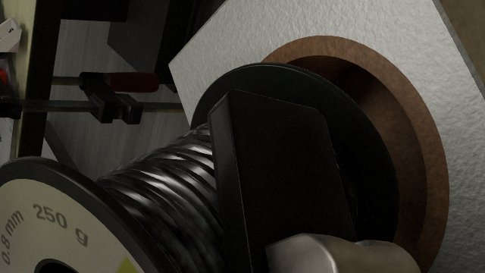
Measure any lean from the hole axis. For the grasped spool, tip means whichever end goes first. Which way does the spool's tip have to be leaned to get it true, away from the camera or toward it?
Toward

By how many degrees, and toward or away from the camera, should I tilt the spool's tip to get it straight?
5 degrees, toward the camera.

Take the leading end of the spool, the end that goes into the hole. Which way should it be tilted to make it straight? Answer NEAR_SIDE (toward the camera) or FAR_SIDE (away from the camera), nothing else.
NEAR_SIDE

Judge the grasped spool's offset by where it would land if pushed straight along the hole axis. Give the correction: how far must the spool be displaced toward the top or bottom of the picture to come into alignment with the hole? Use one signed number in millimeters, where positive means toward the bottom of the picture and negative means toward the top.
+1 mm

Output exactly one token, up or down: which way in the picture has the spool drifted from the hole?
up

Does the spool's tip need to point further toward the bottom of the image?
Yes

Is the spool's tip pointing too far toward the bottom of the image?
No

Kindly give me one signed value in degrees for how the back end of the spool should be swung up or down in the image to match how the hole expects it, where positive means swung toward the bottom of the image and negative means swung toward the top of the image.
-16°
